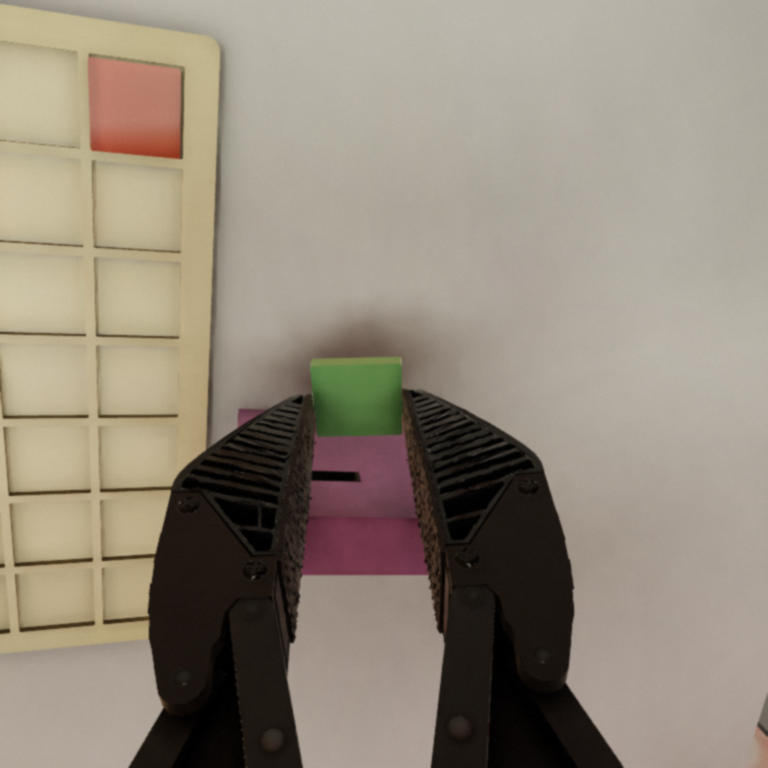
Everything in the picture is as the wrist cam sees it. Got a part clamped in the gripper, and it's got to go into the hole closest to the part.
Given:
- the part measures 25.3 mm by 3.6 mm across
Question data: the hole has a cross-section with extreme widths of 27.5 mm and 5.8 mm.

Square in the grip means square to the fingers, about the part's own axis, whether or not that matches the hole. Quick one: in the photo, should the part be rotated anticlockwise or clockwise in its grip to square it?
It should be rotated anticlockwise in its grip.
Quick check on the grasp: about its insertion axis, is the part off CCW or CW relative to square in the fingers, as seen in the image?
CW
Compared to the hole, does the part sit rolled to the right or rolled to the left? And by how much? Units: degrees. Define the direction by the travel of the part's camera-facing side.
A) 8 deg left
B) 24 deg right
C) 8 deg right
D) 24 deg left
A
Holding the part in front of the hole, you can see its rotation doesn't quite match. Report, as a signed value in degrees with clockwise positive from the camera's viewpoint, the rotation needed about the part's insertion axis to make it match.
-8 degrees
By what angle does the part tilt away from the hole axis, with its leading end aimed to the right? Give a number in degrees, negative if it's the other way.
8
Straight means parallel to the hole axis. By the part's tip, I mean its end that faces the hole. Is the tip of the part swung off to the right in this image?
Yes.
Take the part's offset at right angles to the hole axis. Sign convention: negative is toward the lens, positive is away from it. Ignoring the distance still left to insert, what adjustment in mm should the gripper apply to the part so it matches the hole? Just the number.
2
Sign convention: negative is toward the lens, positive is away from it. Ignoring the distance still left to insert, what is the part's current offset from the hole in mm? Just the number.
-2
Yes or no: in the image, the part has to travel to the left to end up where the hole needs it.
Yes
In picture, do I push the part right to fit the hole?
No
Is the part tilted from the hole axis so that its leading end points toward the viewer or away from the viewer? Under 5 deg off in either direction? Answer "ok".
Away
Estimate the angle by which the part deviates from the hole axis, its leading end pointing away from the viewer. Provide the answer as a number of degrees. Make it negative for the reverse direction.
14
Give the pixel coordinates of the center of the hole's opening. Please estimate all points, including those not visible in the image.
(312, 475)
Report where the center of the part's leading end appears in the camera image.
(359, 432)
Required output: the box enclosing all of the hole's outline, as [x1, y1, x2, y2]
[267, 469, 357, 481]
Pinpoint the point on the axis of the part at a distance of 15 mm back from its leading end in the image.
(357, 391)
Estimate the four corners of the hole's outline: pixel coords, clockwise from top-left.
(267, 469), (355, 472), (357, 481), (267, 478)
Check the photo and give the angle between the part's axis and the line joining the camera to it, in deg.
51 deg
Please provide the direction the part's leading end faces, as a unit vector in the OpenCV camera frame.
[0.02, 0.82, 0.57]
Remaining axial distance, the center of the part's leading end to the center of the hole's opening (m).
0.017 m
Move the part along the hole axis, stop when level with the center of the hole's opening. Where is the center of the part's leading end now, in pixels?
(353, 483)
